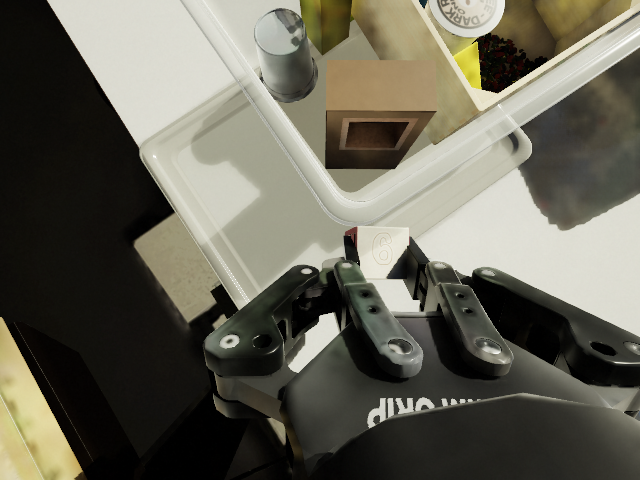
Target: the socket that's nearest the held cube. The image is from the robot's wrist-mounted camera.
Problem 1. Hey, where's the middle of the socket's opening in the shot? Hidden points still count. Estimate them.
x=373, y=136
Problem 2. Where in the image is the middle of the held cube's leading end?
x=374, y=229
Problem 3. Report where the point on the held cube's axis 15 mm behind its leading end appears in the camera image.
x=374, y=254
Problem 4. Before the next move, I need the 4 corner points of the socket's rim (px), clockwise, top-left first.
x=349, y=121, x=409, y=122, x=394, y=147, x=344, y=147
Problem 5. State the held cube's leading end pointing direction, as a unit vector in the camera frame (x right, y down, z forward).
[0.02, -1.00, 0.09]
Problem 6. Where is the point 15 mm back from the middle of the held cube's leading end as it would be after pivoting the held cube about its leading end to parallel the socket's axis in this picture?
x=374, y=254
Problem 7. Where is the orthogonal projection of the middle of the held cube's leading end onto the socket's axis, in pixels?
x=374, y=229
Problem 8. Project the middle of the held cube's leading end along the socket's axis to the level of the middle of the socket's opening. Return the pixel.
x=374, y=137
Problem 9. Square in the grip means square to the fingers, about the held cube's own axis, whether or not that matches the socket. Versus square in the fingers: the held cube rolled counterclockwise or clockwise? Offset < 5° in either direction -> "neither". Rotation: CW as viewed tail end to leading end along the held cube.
Clockwise
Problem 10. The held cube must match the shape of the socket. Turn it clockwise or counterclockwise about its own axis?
Counterclockwise
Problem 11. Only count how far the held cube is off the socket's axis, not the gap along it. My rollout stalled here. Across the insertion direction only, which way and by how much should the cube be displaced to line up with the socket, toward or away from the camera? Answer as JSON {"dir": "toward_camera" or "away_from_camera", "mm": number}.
{"dir": "toward_camera", "mm": 2.0}
